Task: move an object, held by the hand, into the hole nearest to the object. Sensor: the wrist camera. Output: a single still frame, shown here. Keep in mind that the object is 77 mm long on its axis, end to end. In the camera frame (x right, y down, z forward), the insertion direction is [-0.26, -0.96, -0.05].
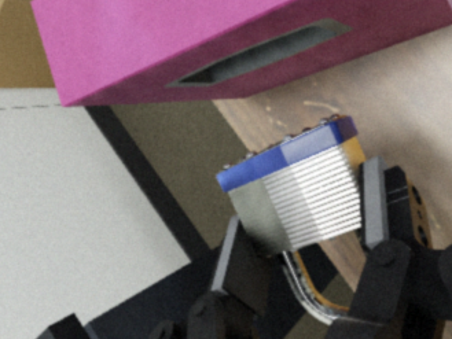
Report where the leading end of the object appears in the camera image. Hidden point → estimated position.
(278, 139)
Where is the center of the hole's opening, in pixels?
(255, 58)
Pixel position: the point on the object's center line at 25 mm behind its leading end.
(305, 201)
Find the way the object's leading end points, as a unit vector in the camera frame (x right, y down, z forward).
[-0.41, -0.91, -0.02]
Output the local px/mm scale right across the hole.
2.8
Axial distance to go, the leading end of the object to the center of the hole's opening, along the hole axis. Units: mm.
30 mm
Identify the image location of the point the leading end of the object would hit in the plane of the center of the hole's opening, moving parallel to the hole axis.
(256, 61)
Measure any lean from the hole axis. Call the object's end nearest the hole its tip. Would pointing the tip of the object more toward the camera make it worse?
No
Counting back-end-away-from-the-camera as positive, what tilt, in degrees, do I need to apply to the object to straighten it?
2 degrees
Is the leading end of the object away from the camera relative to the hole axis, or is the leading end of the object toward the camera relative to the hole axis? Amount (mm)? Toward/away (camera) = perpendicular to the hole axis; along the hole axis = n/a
Can't tell exactly from this view: probably between 2 mm toward and 8 mm away. I'd look again from closer, or from another side.
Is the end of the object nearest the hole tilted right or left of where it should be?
left
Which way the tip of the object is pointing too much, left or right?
It points too much to the left.
